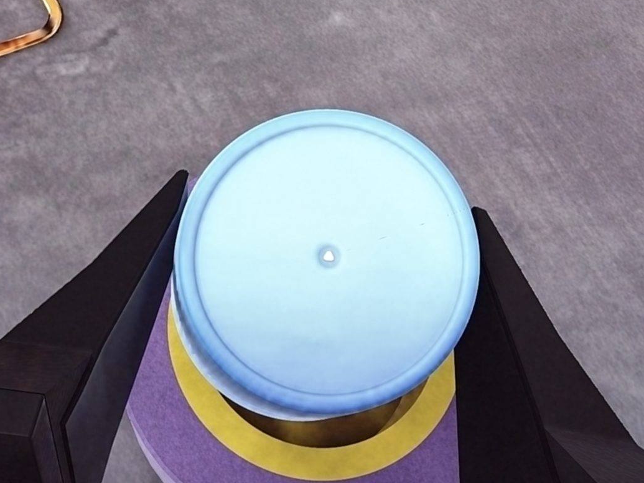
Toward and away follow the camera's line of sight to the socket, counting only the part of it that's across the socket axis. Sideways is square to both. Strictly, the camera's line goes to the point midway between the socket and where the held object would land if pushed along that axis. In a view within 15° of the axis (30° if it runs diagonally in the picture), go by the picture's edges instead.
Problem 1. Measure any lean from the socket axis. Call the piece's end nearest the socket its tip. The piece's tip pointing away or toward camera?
away
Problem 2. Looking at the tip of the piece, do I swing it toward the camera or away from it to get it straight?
Toward
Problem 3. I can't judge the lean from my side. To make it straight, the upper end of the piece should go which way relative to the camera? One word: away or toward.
away
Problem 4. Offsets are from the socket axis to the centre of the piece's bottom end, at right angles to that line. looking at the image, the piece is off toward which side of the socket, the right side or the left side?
the left side
